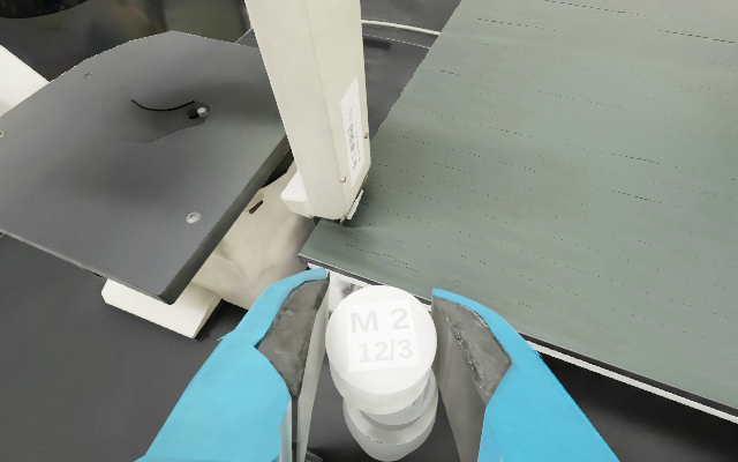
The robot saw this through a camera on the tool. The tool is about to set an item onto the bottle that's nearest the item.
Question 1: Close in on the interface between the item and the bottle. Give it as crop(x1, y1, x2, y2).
crop(240, 232, 470, 462)
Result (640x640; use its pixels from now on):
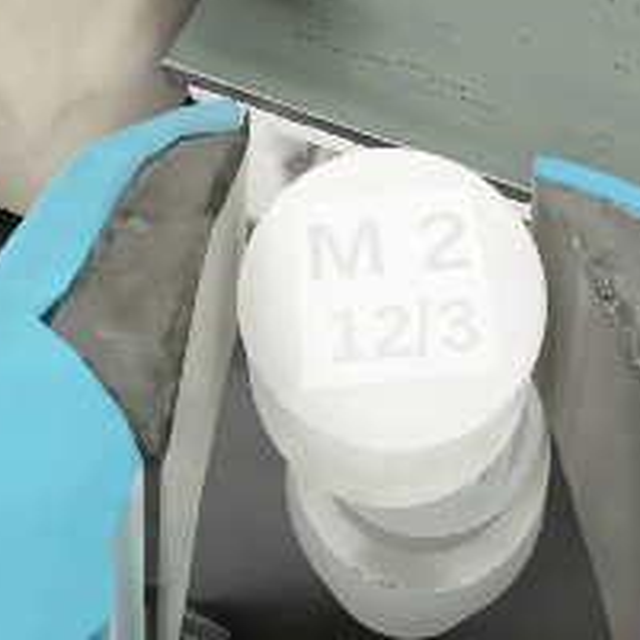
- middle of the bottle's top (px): (423, 403)
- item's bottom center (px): (388, 352)
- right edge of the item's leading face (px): (527, 352)
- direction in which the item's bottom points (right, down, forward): [0.01, 0.62, 0.78]
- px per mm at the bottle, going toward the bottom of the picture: 7.2
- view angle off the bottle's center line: 12 degrees
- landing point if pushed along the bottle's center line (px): (388, 360)

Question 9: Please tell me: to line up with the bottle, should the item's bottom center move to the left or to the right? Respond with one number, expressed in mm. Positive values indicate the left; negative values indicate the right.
-5.1

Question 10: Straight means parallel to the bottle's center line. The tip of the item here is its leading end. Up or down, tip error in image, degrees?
Down 3°

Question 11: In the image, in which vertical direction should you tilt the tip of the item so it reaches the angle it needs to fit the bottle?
Up

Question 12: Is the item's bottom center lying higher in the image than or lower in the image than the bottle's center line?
higher

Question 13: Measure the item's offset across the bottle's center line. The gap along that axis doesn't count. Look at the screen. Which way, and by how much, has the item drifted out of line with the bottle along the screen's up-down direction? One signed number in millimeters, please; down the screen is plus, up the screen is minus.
-6.2 mm
